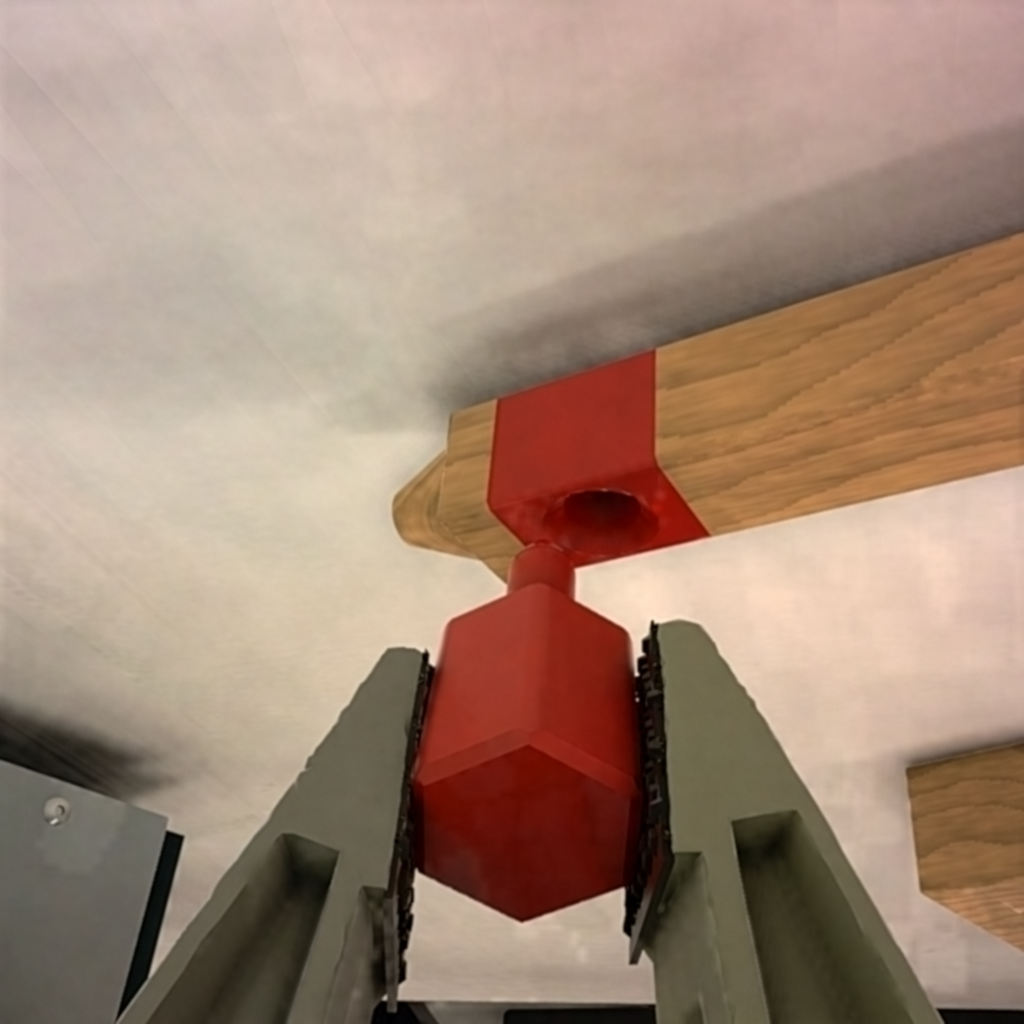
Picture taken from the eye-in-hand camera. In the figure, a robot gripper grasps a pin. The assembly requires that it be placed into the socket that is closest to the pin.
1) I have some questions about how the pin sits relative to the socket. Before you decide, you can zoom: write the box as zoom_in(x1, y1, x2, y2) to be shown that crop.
zoom_in(340, 440, 750, 850)
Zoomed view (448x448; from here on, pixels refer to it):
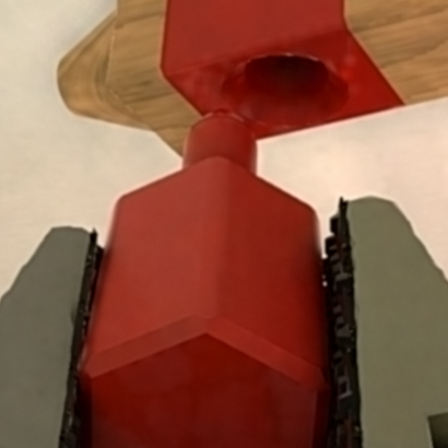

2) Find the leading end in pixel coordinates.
(222,121)

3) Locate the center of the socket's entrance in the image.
(285,91)

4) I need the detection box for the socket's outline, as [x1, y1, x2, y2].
[228, 58, 343, 122]

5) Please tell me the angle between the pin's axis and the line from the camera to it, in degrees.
29°

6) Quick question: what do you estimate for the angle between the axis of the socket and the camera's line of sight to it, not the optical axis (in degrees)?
56°

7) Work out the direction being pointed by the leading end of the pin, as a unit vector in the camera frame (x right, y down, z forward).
[0.06, -0.45, 0.89]

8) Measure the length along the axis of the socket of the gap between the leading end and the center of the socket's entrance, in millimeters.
3.6 mm

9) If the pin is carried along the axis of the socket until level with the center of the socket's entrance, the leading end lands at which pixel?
(224,91)

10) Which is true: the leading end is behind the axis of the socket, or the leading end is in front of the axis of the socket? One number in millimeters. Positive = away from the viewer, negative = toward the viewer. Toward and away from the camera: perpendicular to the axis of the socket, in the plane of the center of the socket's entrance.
+0.5

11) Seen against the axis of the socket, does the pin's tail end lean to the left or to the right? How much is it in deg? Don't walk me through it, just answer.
Right, 1°

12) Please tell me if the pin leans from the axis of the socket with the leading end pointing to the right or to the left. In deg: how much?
Left, 1°

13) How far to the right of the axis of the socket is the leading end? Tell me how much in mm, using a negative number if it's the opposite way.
-6.1

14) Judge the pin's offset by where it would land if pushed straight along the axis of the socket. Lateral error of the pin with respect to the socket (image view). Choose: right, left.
Left

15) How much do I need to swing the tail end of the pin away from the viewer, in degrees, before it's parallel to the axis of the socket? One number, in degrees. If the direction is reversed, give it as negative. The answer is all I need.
+29
